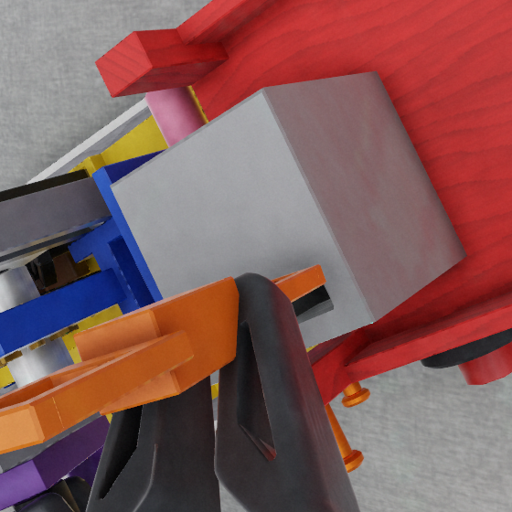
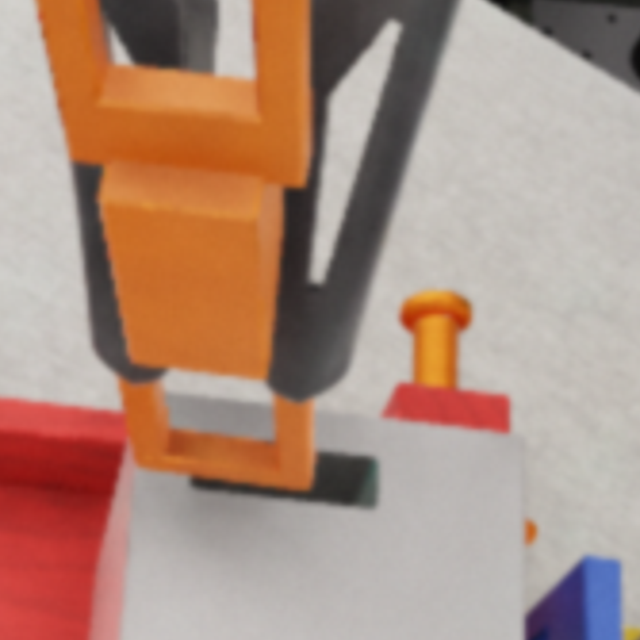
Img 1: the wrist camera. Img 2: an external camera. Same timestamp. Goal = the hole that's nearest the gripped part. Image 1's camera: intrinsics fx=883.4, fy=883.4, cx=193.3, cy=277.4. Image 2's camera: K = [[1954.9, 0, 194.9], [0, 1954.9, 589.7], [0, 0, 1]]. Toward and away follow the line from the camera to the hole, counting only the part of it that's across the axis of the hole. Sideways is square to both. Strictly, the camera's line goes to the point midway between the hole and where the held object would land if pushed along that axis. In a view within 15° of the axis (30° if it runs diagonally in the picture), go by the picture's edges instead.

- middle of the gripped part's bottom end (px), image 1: [278, 287]
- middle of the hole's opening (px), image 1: [285, 311]
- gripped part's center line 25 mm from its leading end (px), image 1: [212, 320]
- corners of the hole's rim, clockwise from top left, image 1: [239, 314], [320, 278], [335, 308], [252, 342]
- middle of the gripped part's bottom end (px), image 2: [225, 465]
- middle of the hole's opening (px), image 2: [285, 472]
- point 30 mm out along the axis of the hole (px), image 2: [355, 309]
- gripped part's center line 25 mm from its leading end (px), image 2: [208, 322]
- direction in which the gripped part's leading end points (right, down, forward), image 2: [0.06, 0.36, 0.93]
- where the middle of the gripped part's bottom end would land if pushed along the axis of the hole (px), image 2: [209, 508]
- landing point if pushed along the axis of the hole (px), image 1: [306, 273]
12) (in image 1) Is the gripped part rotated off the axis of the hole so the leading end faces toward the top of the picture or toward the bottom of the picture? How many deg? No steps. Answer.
0°
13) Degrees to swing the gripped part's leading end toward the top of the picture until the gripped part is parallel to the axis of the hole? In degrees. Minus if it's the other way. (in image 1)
0
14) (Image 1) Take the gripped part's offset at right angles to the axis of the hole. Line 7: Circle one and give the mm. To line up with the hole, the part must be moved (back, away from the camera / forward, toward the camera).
Back, away from the camera, 7 mm
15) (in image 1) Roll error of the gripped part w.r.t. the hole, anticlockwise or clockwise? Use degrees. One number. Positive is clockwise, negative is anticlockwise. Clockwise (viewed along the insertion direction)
6
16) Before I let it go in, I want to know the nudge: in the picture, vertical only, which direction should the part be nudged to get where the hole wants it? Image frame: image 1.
Down
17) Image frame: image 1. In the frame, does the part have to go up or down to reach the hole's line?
It has to go down in the frame.
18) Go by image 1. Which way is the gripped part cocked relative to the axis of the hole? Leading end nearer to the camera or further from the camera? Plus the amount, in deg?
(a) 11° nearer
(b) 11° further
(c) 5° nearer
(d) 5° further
b
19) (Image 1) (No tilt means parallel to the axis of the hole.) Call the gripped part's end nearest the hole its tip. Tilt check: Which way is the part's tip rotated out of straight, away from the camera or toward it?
The tip is rotated 11° away from the camera.
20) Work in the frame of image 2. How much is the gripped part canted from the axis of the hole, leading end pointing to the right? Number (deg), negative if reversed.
11
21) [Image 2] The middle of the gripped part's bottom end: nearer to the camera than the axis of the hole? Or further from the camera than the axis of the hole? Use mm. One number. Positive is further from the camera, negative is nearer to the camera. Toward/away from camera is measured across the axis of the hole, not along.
-6
